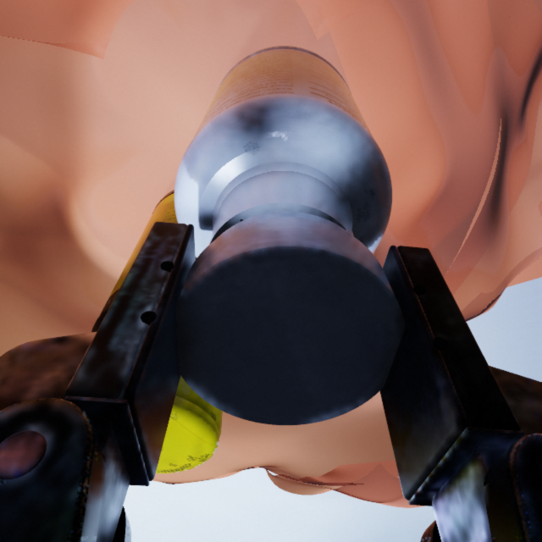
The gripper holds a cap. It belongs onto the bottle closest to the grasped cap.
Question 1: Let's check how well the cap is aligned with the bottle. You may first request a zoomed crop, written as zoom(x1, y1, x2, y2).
zoom(100, 130, 400, 430)
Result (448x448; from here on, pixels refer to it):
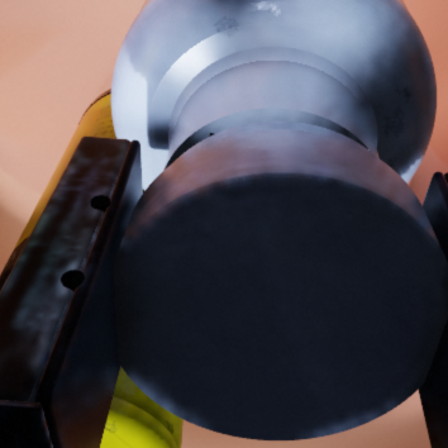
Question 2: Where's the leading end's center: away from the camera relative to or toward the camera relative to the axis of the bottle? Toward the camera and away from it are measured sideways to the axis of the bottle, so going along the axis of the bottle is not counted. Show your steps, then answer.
Leading end at (276, 245), bottle at (272, 208)
Gap along the axis ≈ 5.3 mm
Pushed straight on, it lands at (276, 220)
Its miss has a component of 12.0 px away from the camera
Scale that way ≈ 5.41 px/mm
Offset = 12.0 / 5.41 = 2.2 mm
=> away
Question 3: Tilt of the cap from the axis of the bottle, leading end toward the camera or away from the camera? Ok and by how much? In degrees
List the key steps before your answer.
If it were straight, the cap would be seen about 42° from end-on
It's seen about 35° from end-on
Its back end leans 42 - 35 = 7° toward the camera, so its leading end points away from the camera
=> away, 7°
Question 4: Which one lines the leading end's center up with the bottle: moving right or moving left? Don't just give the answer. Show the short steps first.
Leading end at (276, 245), bottle at (272, 208)
Gap along the axis ≈ 5.3 mm
Pushed straight on, it lands at (276, 220)
Its miss has a component of 4.4 px right
Scale that way ≈ 7.0 px/mm
Offset = 4.4 / 7.0 = 0.6 mm
=> left
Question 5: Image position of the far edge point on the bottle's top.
(272, 288)
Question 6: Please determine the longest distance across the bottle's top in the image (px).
230 px
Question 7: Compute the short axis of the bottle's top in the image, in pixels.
179 px
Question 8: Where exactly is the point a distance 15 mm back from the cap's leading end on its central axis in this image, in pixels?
(278, 320)
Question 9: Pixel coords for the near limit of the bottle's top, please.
(271, 106)
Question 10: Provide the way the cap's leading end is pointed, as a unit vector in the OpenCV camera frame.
[0.01, -0.52, 0.85]
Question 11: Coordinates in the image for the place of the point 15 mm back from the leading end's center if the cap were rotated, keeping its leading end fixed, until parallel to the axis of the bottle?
(276, 332)
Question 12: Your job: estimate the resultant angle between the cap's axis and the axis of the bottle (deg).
8°
